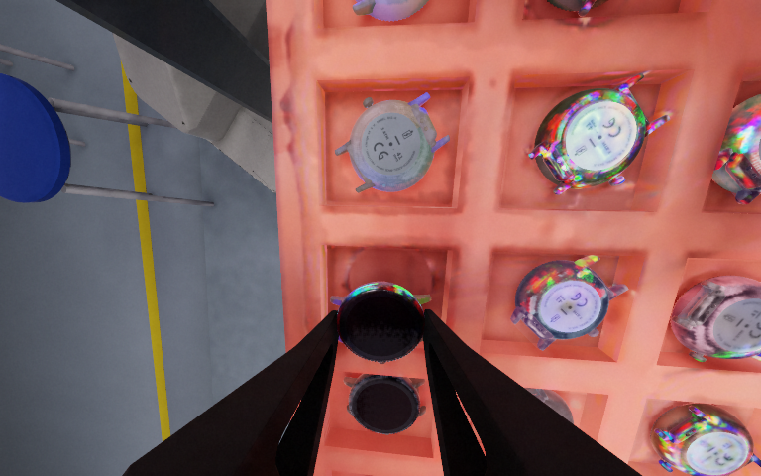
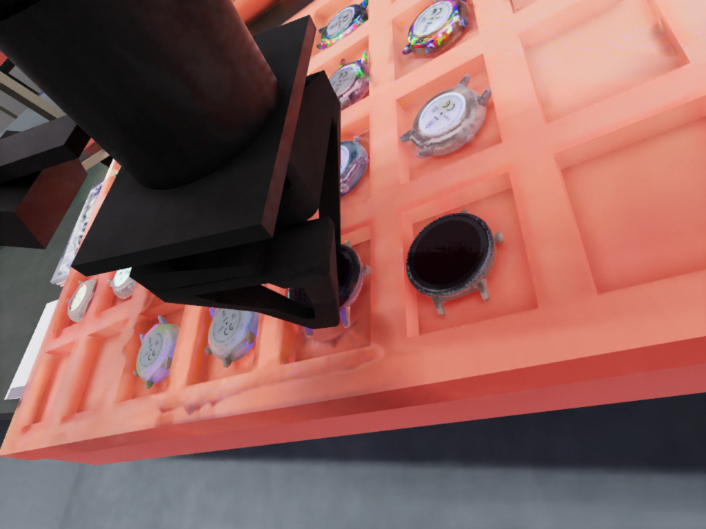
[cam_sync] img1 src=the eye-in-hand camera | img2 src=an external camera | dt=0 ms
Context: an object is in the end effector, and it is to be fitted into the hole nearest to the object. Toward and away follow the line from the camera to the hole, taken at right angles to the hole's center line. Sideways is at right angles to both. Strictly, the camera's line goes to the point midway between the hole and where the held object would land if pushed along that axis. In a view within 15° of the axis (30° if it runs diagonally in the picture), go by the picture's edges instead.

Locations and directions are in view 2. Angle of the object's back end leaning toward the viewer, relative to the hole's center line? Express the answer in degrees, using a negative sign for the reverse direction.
+0.6
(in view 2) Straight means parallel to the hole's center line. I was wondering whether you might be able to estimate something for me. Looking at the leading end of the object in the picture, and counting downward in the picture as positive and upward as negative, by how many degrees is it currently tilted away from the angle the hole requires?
+5.3°
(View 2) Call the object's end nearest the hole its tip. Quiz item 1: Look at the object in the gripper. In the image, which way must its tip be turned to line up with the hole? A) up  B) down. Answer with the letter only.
A
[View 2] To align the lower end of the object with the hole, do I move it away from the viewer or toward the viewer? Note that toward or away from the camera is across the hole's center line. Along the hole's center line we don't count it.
Away
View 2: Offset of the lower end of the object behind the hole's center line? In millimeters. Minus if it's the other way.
-5.6
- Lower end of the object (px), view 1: [381, 313]
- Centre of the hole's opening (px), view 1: [382, 298]
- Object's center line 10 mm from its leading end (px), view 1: [380, 326]
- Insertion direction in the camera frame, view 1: [0.09, -0.18, 0.98]
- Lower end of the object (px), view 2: [332, 289]
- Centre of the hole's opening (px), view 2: [326, 294]
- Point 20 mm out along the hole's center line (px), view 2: [300, 278]
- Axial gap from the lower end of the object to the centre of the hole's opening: 3.2 mm
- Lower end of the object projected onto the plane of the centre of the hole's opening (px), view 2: [336, 291]
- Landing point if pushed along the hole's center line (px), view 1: [381, 310]
